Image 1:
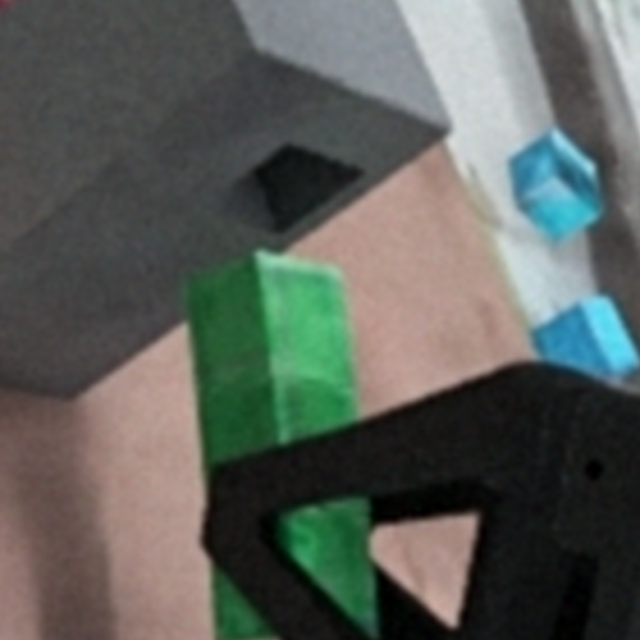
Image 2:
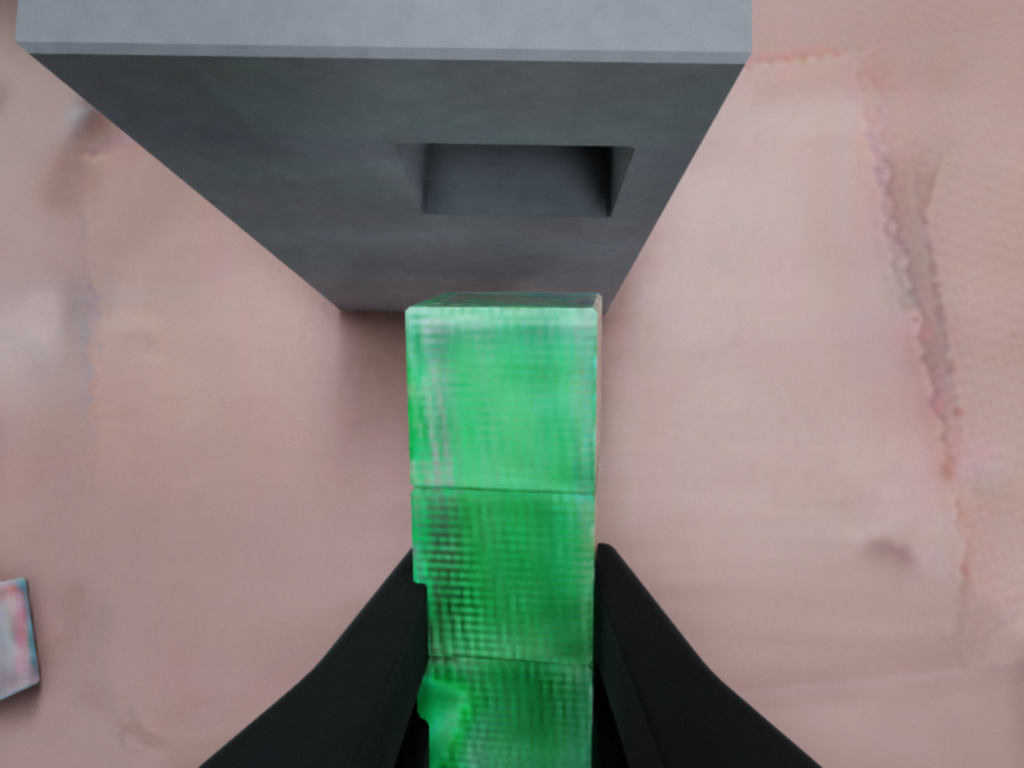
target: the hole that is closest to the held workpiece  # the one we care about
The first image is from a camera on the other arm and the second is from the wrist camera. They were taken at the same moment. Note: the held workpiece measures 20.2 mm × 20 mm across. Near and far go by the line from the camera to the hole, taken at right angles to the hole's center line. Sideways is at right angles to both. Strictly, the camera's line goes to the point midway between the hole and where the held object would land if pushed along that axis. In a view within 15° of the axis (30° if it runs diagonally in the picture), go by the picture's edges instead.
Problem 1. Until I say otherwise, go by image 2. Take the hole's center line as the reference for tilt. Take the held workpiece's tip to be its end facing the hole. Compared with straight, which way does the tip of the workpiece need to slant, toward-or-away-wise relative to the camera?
Away from the camera
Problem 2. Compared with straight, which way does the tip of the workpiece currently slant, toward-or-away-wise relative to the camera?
Toward the camera
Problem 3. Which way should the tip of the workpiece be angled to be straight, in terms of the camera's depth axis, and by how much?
Away from the camera, 16°
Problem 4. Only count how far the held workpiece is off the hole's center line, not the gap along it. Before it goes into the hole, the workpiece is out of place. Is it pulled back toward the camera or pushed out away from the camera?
Pushed out
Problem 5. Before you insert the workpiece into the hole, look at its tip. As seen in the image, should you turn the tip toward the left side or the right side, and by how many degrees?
The right side, 2 degrees
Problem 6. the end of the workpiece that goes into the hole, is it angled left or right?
left
